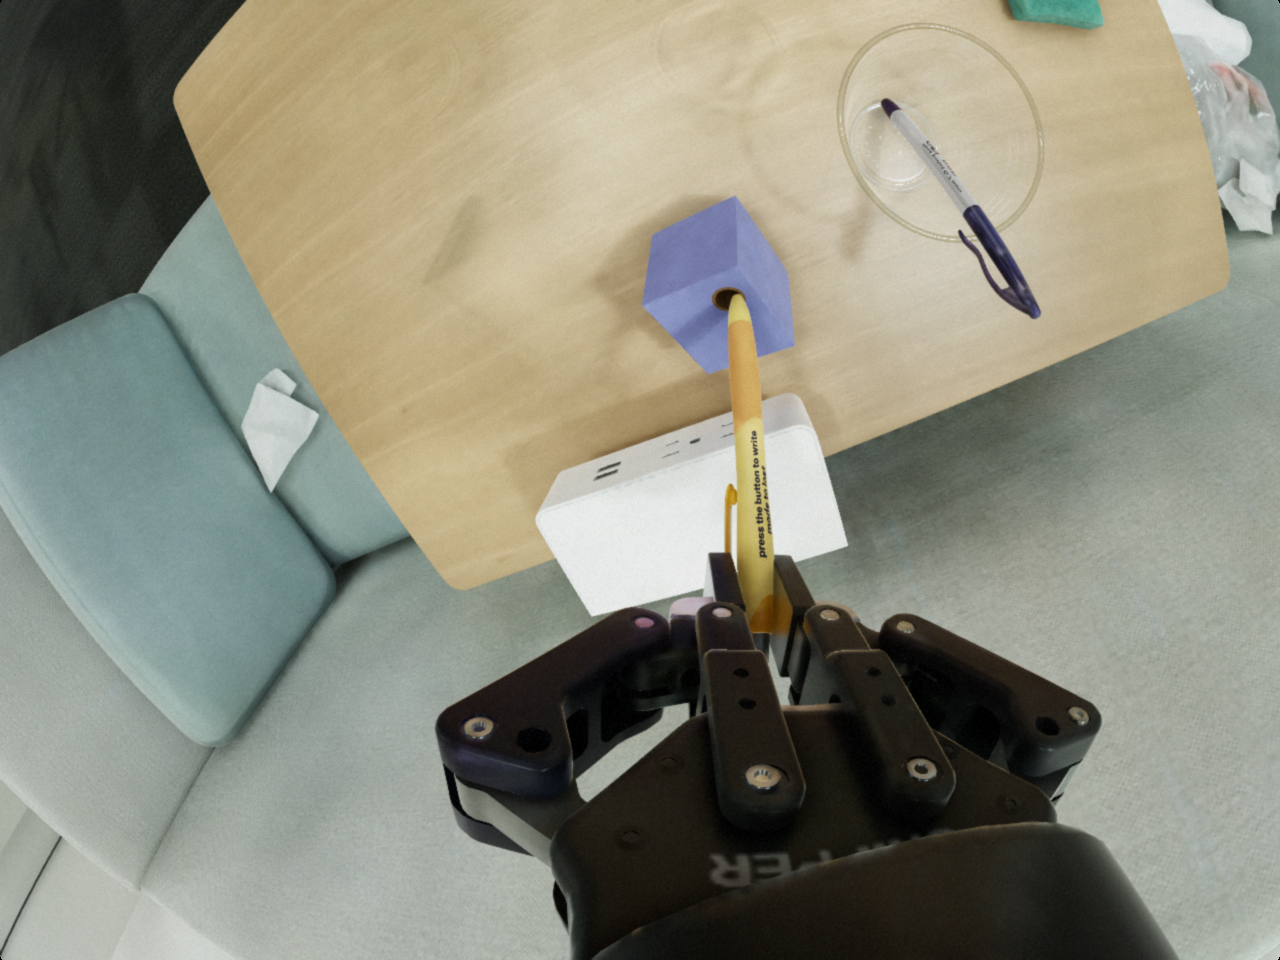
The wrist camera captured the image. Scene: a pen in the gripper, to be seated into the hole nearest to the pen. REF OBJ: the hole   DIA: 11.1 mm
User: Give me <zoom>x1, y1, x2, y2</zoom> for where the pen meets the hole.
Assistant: <zoom>680, 260, 810, 390</zoom>
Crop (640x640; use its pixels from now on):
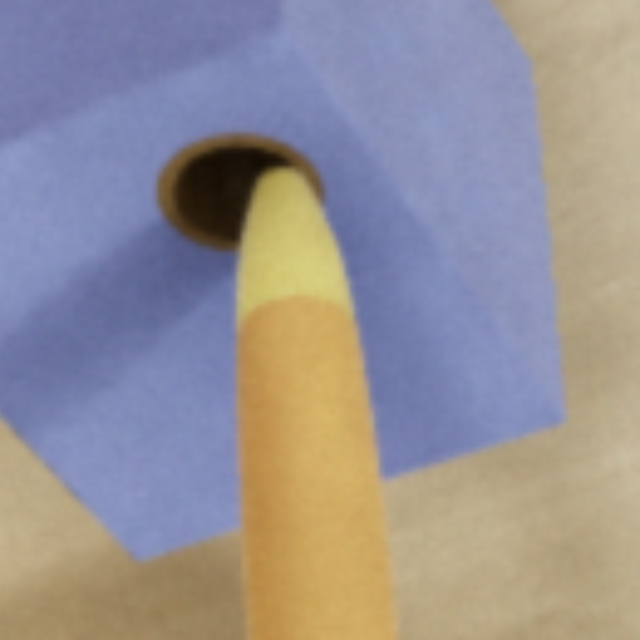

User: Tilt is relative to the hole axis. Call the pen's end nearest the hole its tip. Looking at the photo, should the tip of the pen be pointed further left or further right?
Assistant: It should be pointed further right.

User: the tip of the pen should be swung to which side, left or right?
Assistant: right

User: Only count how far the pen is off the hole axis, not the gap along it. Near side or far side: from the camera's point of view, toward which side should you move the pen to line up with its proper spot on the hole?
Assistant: Far side

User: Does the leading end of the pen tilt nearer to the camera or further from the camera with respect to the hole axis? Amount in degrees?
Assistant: 3 degrees nearer

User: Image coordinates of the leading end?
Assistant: [281, 182]

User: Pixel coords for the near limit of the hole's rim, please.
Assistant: [239, 145]

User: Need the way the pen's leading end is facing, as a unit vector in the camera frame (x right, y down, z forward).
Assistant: [0.03, -0.91, 0.41]

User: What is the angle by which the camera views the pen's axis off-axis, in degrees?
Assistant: 47

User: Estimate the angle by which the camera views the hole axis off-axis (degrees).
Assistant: 44

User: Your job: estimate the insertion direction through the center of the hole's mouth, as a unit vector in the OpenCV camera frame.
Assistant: [0.10, -0.89, 0.45]

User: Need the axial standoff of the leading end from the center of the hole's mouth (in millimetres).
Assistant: 1.5

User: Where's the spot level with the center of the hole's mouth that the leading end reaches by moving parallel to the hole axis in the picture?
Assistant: [281, 169]
